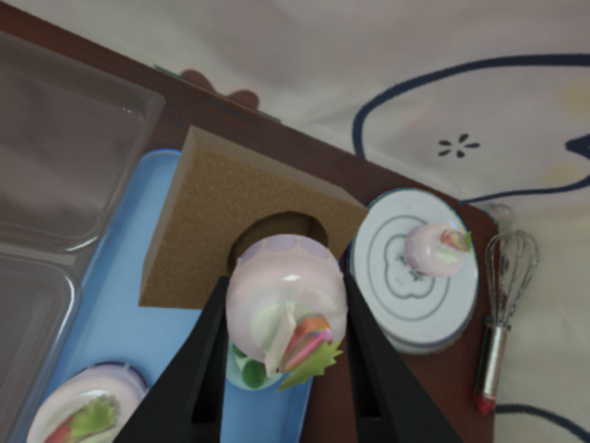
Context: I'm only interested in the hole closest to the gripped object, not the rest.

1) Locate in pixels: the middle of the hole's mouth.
(280, 258)
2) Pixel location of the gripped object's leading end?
(287, 282)
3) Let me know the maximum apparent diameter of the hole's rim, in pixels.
107
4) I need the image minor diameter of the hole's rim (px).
78
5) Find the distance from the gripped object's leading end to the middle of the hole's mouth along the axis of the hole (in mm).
14.4
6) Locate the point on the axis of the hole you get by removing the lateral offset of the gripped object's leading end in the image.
(288, 272)
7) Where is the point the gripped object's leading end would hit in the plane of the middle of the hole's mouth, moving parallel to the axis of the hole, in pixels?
(280, 267)
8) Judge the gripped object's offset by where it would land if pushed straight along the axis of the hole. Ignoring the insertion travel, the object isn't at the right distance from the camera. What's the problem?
It's too far from the camera.
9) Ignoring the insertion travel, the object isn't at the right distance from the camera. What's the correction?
Bring it closer to the camera.
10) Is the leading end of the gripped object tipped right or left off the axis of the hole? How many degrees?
16 degrees right
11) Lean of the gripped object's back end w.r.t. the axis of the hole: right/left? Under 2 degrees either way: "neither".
left
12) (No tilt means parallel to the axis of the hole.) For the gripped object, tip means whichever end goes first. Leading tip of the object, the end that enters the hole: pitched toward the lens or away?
Away
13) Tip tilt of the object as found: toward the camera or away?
As found, the tip is tilted 16° away from the camera.
